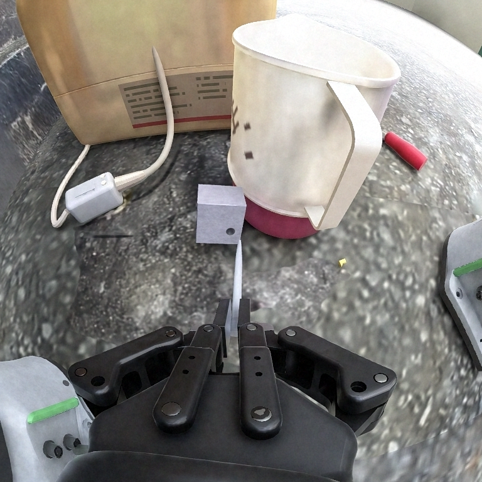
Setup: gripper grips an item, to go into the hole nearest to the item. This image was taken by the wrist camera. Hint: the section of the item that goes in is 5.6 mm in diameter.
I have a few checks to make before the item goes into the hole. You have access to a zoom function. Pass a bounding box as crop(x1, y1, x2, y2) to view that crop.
crop(190, 190, 290, 290)
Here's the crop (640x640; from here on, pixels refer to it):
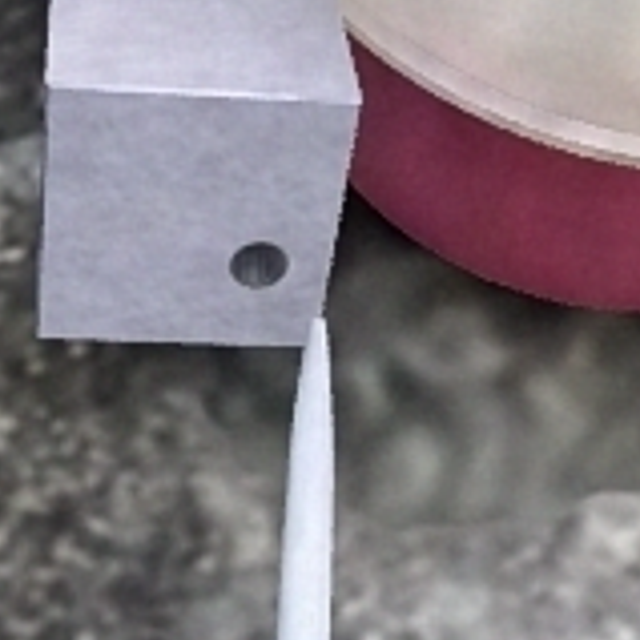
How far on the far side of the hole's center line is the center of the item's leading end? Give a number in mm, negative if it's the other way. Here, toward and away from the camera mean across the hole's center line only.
4
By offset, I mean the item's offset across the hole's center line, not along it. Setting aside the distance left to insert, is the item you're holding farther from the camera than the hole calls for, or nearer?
Farther
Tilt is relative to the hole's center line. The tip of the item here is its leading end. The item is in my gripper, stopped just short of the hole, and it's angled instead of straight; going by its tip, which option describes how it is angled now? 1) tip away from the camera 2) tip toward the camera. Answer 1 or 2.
2
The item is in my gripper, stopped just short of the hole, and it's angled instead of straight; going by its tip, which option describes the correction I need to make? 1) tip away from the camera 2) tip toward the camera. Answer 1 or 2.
1
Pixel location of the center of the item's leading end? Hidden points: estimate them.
[317, 324]
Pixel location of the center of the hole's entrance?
[259, 265]
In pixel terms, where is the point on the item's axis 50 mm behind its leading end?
[303, 622]
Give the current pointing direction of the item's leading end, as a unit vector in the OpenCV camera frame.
[0.03, -0.69, 0.72]
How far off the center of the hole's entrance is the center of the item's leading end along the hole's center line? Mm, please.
10 mm
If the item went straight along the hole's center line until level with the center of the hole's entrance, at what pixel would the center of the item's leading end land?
[309, 278]
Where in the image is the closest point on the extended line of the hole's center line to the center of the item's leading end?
[265, 311]
